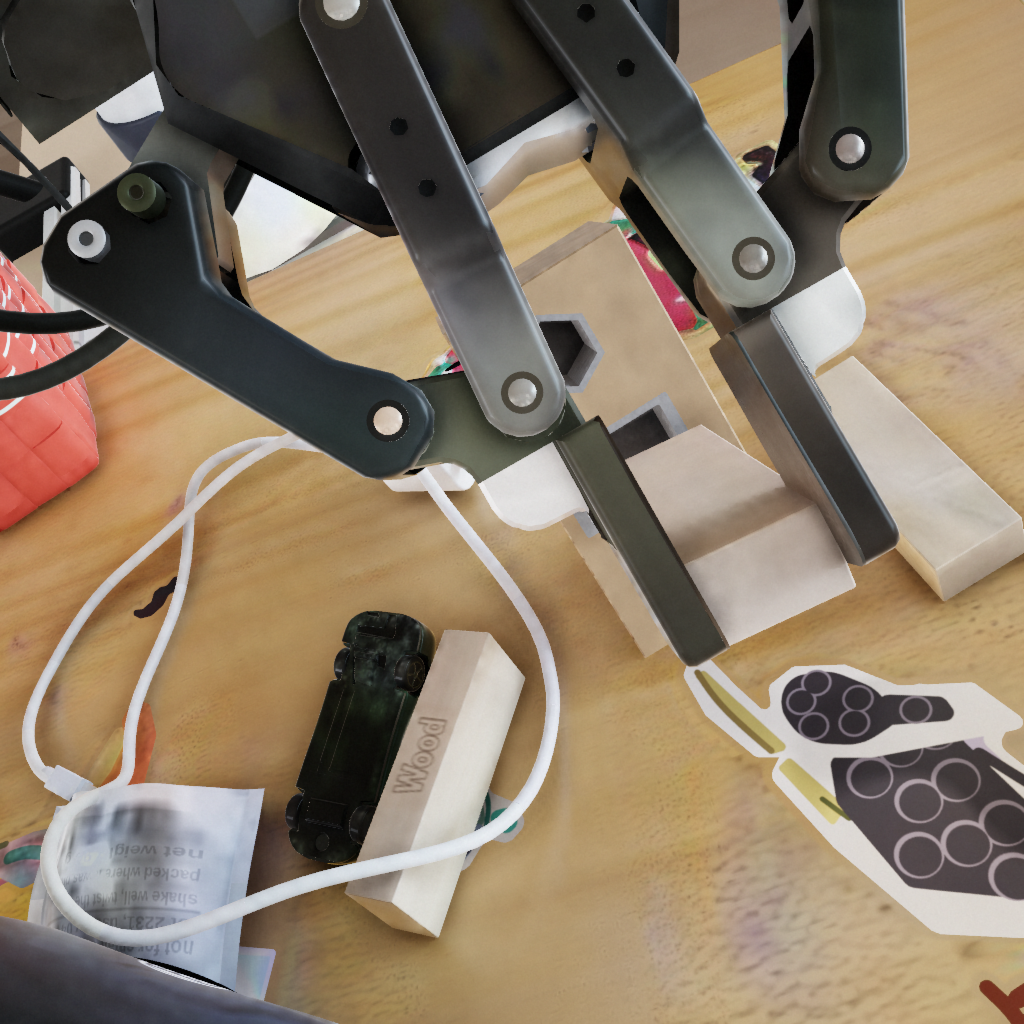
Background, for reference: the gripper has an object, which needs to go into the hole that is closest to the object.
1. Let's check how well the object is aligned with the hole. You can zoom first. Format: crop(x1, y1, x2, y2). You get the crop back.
crop(510, 380, 830, 700)
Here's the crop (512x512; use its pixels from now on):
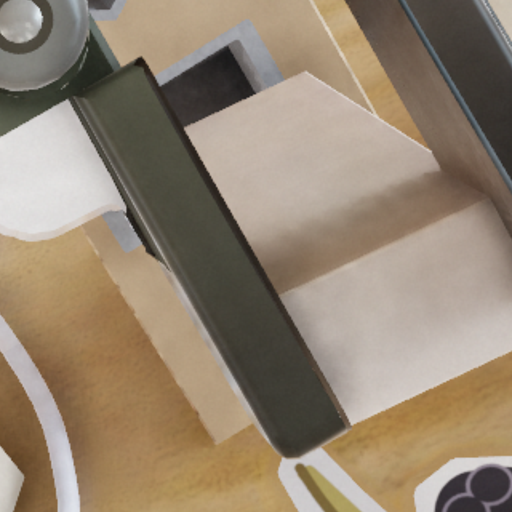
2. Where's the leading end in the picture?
[242, 160]
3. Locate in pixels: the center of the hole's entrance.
[186, 137]
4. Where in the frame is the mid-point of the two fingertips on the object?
[432, 347]
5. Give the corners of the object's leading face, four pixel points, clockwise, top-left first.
[135, 149], [305, 69], [348, 170], [180, 249]
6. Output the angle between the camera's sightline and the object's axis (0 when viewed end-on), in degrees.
16°
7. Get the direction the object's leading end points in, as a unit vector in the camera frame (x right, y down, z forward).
[-0.08, -0.22, 0.97]
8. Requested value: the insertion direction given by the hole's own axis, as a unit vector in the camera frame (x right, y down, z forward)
[-0.10, -0.25, 0.96]
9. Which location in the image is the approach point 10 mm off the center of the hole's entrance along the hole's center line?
[201, 153]
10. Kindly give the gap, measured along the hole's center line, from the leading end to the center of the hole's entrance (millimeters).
14.7 mm
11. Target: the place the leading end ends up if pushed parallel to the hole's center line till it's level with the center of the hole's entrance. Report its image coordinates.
[218, 136]
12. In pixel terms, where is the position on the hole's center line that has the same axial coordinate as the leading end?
[208, 161]
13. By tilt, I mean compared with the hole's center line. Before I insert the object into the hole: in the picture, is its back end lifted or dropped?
Lifted
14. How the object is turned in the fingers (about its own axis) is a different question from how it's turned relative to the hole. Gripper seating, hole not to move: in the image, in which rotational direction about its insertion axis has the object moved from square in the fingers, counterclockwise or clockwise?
Clockwise
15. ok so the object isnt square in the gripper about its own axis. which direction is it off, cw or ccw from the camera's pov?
cw
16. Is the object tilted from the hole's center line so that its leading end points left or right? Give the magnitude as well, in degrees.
Right, 1°
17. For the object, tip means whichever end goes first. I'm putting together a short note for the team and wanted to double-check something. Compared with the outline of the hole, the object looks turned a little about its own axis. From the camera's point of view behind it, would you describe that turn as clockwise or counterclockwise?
Clockwise
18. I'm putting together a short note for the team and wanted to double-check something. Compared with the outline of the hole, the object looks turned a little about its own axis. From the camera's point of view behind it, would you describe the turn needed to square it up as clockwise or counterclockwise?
Counterclockwise
